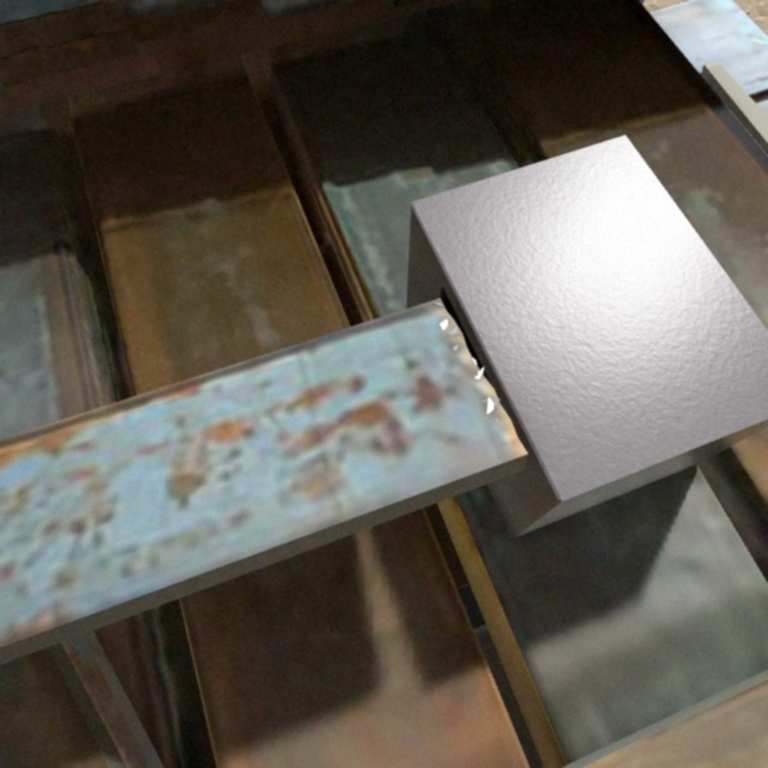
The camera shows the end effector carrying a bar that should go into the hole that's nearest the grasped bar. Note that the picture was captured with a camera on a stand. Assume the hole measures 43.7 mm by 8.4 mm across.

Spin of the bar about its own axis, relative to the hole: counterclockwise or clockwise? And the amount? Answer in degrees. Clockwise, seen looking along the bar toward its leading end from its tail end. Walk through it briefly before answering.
Across its leading end, its midline runs from (442, 306) to (531, 459)
Matched to the hole, that would run from (443, 293) to (527, 469)
So it's rolled about 13° counterclockwise
Answer: counterclockwise, 13°
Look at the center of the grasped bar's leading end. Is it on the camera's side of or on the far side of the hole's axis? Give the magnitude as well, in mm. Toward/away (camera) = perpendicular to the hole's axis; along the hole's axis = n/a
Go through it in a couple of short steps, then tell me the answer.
Leading end at (482, 375), hole at (477, 368)
Gap along the axis ≈ 3.8 mm
Pushed straight in, it lands at (499, 369)
Its miss has a component of 20.6 px towards the camera
Scale that way ≈ 1.38 px/mm
Offset = 20.6 / 1.38 = 14.9 mm
Answer: camera's side, 14.9 mm
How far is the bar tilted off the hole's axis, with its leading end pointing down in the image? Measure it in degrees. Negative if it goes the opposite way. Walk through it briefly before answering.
Leading end at (482, 375)
50 mm back along its center line: (248, 455)
If it were straight, that would be at (249, 459)
The difference has a component of 4.0 px up in the image
At about 5.11 px/mm, that's 4.0 / 5.11 = 0.8 mm
Its tail end leans asin(0.8 / 50) = 1° that way, so its leading end points down in the image
Answer: 1
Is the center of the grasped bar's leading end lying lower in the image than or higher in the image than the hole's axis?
lower
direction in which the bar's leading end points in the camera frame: [0.94, -0.32, 0.13]
